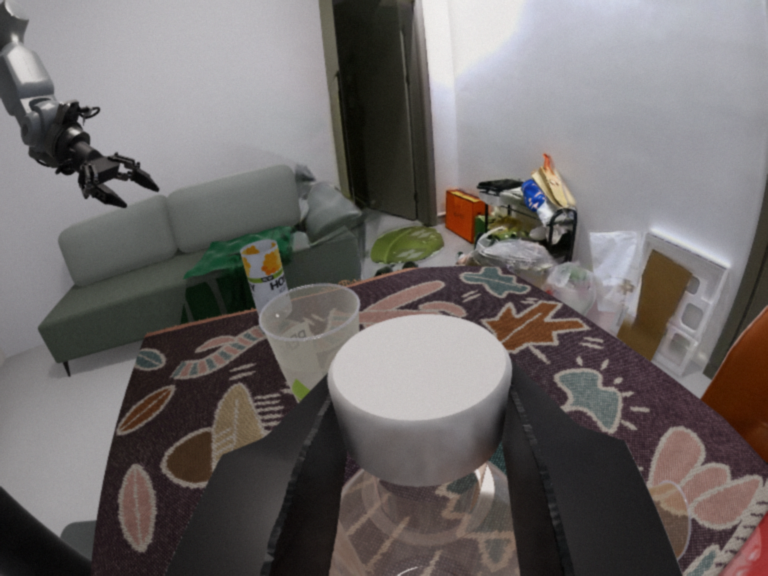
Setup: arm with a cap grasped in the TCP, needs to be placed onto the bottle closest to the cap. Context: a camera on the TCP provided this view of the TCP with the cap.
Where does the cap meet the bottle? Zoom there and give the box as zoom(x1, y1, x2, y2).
zoom(280, 216, 640, 576)
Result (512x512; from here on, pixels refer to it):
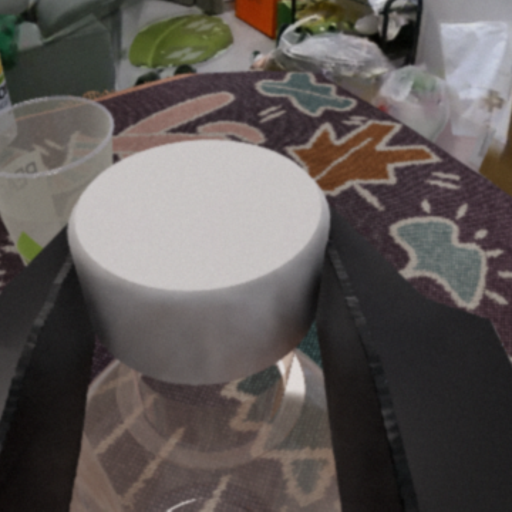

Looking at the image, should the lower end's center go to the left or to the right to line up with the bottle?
right

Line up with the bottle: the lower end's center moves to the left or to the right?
right

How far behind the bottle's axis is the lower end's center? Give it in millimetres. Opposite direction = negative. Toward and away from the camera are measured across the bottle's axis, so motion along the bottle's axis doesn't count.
-3.9

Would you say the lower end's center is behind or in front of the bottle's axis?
in front

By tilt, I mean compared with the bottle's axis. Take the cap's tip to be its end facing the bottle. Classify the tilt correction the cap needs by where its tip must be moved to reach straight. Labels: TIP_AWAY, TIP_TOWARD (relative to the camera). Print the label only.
TIP_AWAY

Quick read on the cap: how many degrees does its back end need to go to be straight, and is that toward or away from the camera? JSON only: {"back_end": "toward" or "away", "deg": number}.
{"back_end": "toward", "deg": 4}

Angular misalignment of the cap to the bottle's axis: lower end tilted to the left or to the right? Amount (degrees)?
2 degrees right

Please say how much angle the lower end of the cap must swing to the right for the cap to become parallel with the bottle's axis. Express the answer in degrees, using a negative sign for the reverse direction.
-2
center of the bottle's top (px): [211, 379]
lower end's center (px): [203, 288]
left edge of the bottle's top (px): [116, 378]
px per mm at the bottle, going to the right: 5.2
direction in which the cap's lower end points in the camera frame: [0.11, 0.90, 0.42]
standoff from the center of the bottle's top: 33.5 mm
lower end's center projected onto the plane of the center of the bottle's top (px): [204, 396]
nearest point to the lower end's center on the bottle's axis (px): [212, 267]
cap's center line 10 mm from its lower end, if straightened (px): [201, 238]
